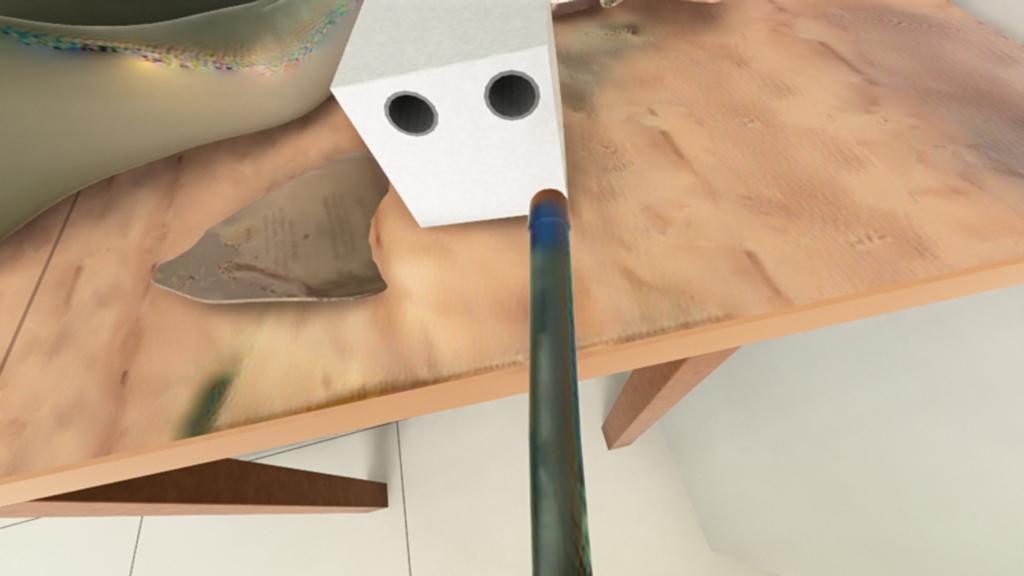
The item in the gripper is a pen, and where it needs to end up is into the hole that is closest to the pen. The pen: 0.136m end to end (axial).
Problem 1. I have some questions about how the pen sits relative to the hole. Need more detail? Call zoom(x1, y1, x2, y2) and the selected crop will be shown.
zoom(470, 20, 790, 340)
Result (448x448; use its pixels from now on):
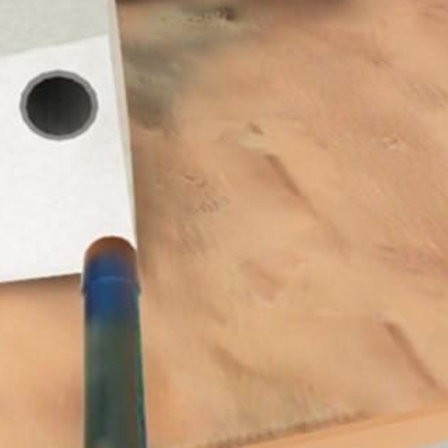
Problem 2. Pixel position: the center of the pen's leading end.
[110, 248]
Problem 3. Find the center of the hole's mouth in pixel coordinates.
[58, 107]
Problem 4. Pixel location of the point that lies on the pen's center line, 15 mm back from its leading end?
[112, 330]
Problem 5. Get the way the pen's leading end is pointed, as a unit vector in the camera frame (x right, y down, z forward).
[0.02, -0.87, 0.49]
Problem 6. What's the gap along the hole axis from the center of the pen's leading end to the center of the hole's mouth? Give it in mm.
31.4 mm
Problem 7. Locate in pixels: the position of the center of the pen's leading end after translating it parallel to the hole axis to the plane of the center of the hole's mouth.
[105, 117]
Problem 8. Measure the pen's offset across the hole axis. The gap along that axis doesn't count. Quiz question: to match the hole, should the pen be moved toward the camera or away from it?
Toward it
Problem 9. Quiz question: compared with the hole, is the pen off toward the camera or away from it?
Away from it
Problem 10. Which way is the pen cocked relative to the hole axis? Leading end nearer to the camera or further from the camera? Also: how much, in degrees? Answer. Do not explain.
0 deg
